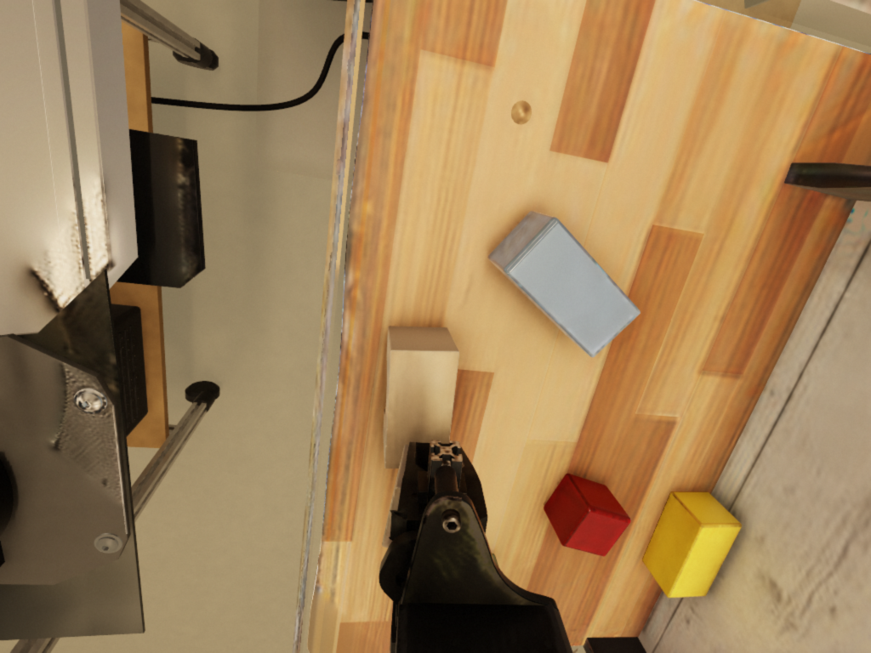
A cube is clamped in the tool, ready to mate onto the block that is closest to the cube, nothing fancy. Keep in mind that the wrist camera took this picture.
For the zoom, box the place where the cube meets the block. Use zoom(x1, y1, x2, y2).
zoom(210, 323, 540, 653)
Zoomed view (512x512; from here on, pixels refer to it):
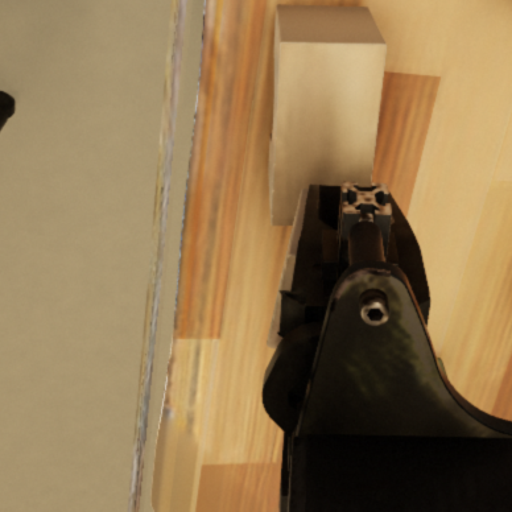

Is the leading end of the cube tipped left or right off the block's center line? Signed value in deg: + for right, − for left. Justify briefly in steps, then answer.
Leading end at (340, 239)
10 mm back along its center line: (338, 262)
If it were straight, that would be at (344, 264)
The difference has a component of 6.2 px left
At about 3.59 px/mm, that's 6.2 / 3.59 = 1.7 mm
Its tail end leans asin(1.7 / 10) = 10° that way, so its leading end points right
Final answer: 10

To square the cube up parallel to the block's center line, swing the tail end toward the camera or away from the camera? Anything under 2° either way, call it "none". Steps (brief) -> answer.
If it were straight, the cube would be seen about 42° from end-on
It's seen about 38° from end-on
Its tail end leans 42 - 38 = 4° toward the camera, so its leading end points away from the camera
Final answer: away

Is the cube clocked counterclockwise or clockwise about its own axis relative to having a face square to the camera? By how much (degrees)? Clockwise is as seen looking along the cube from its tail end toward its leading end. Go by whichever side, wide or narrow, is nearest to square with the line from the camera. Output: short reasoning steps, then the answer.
Across its leading end, its midline runs from (291, 229) to (388, 249)
Square to the camera, that would run from (290, 235) to (389, 243)
So it's rolled about 9° clockwise
Final answer: clockwise, 9°

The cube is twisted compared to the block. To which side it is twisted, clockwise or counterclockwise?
Clockwise

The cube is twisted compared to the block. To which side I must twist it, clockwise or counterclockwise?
Counterclockwise

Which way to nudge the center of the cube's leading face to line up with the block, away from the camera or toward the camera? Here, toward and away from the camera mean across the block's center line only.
toward

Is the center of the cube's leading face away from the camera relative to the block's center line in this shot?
yes

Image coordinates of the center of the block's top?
(326, 140)

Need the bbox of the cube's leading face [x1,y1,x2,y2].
[282, 186, 400, 290]

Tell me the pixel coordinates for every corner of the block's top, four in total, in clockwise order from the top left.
(279, 42), (388, 43), (367, 225), (270, 228)

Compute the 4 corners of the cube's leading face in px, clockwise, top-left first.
(302, 186), (400, 207), (376, 290), (282, 270)

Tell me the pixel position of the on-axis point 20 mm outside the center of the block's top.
(335, 183)

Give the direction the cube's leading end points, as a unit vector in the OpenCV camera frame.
[0.04, -0.31, 0.95]

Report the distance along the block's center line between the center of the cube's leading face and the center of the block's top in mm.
6.0 mm
